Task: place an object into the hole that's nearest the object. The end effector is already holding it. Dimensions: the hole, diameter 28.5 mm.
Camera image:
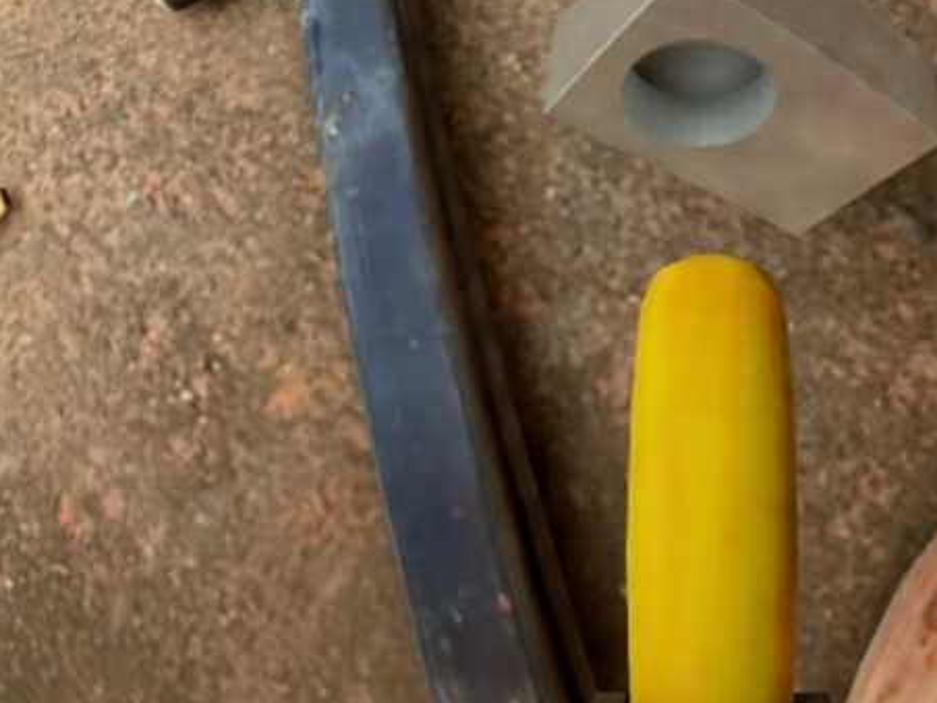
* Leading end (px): (713, 269)

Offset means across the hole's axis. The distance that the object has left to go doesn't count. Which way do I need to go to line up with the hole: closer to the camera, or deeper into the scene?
Closer to the camera.

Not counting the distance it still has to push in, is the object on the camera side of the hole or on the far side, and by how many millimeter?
On the far side, 11 mm.
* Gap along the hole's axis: 33 mm
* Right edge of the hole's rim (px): (776, 96)

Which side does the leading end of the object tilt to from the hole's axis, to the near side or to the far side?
Near side

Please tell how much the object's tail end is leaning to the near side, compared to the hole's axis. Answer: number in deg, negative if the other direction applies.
-10
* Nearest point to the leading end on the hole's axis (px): (698, 231)
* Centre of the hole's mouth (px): (699, 95)
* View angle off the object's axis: 65 degrees
